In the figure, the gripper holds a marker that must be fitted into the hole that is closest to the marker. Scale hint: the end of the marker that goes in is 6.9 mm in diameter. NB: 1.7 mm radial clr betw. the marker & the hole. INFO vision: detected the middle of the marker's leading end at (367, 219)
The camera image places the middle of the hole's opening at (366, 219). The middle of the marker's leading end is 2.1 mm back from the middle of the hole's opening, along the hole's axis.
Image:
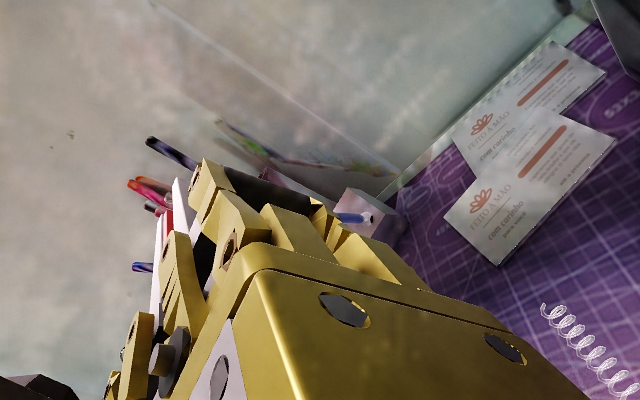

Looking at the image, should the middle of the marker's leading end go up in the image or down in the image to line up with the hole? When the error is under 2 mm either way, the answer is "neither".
neither
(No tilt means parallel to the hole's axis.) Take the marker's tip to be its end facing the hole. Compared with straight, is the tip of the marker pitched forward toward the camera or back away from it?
The tip is pitched forward toward the camera.
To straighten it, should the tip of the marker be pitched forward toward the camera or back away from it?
The tip should be pitched back away from the camera.
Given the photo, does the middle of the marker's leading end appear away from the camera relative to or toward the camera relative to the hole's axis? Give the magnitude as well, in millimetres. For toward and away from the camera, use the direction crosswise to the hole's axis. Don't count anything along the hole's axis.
Toward, 2 mm
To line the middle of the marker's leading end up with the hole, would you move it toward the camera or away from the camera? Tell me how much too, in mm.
Away, 2 mm
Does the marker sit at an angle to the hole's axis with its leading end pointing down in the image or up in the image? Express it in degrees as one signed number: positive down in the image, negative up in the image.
0
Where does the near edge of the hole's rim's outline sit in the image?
(373, 219)
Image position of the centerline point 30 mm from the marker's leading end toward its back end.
(346, 218)
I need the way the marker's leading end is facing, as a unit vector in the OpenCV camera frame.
[0.53, 0.06, 0.85]
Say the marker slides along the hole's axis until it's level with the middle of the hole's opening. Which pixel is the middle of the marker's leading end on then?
(368, 219)
